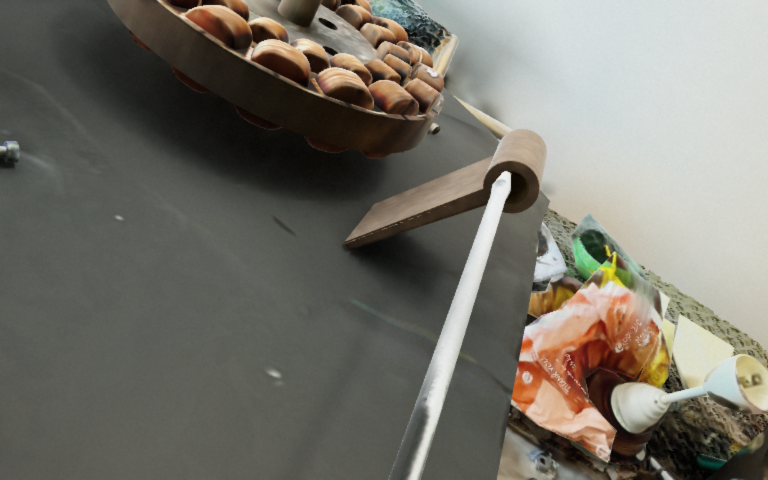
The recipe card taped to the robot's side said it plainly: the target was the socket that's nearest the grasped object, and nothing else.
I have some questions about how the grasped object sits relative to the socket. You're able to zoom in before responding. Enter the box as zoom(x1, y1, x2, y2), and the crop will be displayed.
zoom(460, 110, 590, 240)
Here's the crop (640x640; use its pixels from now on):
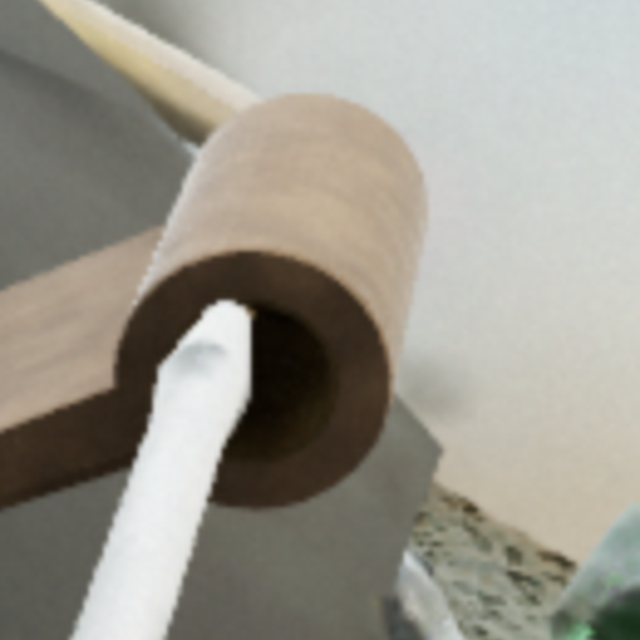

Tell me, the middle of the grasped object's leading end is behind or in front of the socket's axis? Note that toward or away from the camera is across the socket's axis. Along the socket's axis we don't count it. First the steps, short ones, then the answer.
Leading end at (226, 324), socket at (250, 382)
Gap along the axis ≈ 8.3 mm
Pushed straight in, it lands at (240, 285)
Its miss has a component of 89.2 px toward the viewer
Scale that way ≈ 14.45 px/mm
Offset = 89.2 / 14.45 = 6.2 mm
Answer: In front

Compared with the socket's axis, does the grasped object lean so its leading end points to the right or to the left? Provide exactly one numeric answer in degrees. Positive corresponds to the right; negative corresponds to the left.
0

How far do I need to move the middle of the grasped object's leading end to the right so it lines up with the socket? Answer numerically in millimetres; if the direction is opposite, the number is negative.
2.7

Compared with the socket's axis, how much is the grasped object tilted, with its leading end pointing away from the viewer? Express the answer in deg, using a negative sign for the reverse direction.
-1

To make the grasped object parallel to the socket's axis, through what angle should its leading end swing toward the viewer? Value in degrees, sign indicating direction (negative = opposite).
-1

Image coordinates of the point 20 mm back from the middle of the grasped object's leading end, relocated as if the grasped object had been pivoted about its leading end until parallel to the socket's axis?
(189, 430)

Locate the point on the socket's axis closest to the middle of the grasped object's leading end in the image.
(237, 424)
